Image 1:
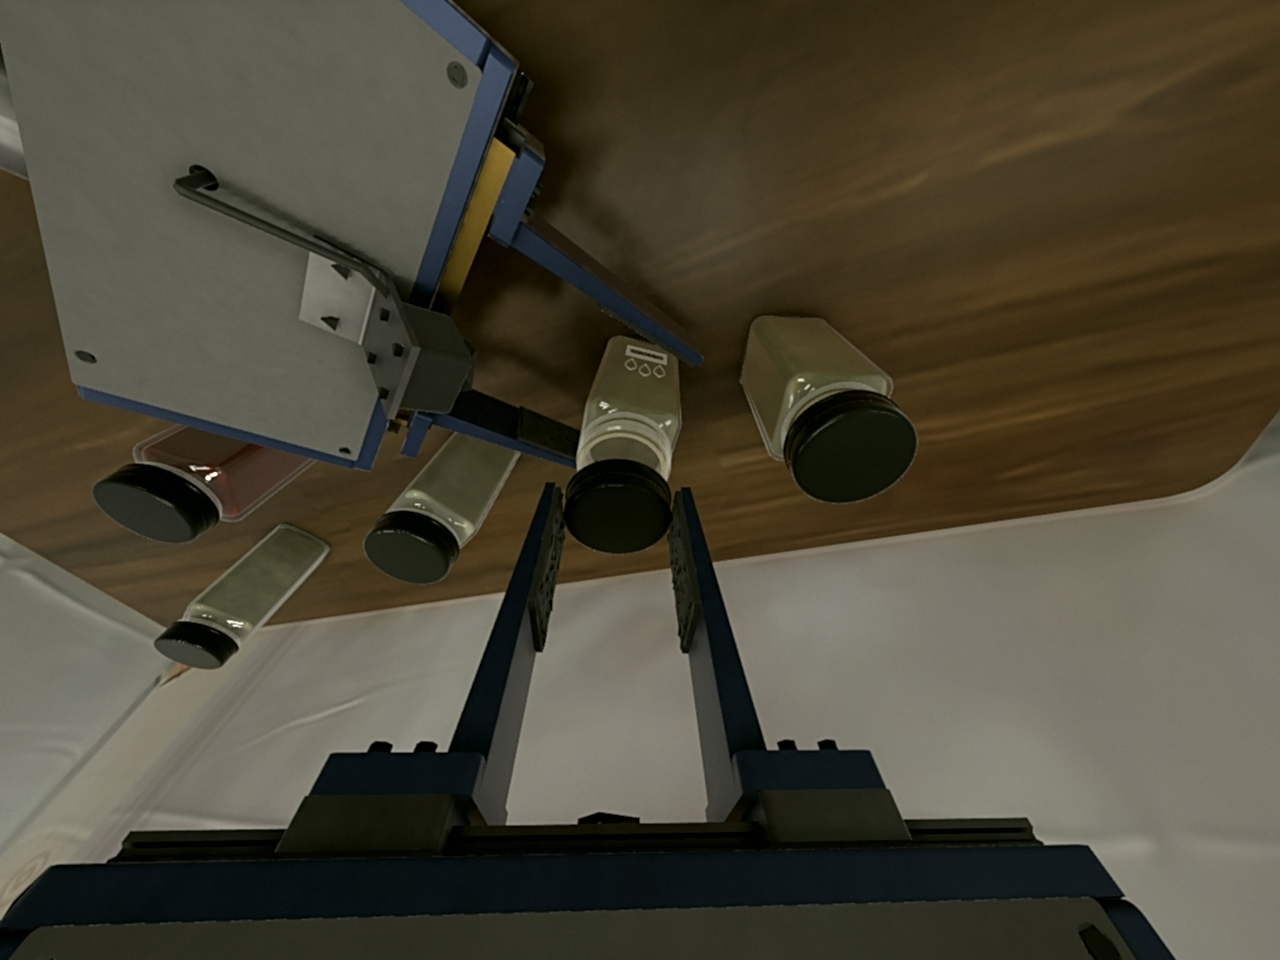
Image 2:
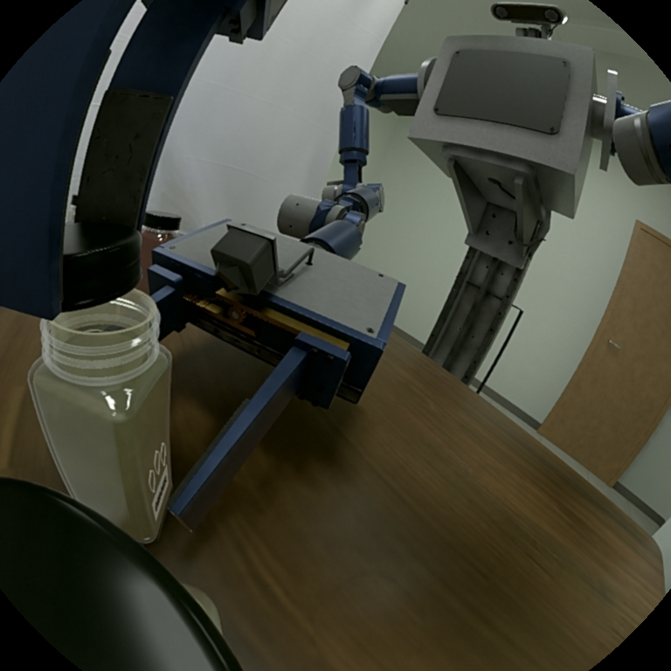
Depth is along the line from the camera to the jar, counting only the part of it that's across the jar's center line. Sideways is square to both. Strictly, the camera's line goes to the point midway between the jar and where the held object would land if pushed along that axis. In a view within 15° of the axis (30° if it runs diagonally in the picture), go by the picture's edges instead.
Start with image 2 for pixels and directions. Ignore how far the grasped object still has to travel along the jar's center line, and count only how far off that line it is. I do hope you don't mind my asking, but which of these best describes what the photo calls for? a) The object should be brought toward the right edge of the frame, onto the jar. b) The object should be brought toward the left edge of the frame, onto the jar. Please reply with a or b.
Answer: a

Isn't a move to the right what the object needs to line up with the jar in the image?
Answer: Yes

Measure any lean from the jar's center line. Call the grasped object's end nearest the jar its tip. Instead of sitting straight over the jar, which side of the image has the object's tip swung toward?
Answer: Right
